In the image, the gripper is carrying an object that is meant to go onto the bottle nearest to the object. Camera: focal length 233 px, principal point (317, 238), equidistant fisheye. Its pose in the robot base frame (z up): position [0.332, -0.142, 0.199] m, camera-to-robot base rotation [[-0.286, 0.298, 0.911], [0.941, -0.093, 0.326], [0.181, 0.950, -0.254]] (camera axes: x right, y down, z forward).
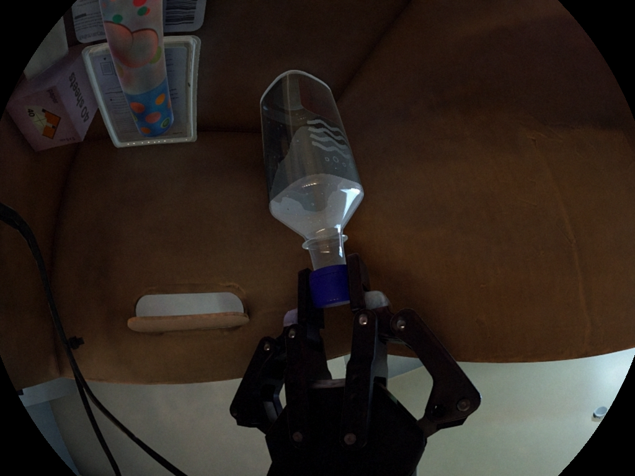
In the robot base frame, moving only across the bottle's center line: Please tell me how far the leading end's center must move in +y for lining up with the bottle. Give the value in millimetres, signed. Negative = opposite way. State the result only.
5.0

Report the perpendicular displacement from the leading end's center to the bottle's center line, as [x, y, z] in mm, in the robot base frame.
[13.1, 5.0, 0.0]

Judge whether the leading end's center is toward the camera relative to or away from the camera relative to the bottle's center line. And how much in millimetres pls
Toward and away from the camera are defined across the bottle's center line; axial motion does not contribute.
Hard to tell from this view: somewhere between 28.0 mm toward and 4.0 mm toward. A closer look or another angle would help.

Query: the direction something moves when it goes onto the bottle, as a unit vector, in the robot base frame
[0.00, 0.00, -1.00]

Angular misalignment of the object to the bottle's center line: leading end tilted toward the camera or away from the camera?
Away

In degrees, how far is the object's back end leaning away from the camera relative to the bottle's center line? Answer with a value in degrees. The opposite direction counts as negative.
-7
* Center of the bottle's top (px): (330, 267)
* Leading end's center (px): (330, 270)
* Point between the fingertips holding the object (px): (332, 267)
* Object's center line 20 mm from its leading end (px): (336, 301)
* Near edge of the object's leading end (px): (329, 265)
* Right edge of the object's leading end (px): (352, 266)
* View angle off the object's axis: 77°
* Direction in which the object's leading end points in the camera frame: [-0.17, -0.91, 0.37]
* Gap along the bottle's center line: 3.9 mm
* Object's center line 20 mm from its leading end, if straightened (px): (336, 301)
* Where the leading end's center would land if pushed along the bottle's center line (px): (329, 265)
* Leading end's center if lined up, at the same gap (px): (331, 273)
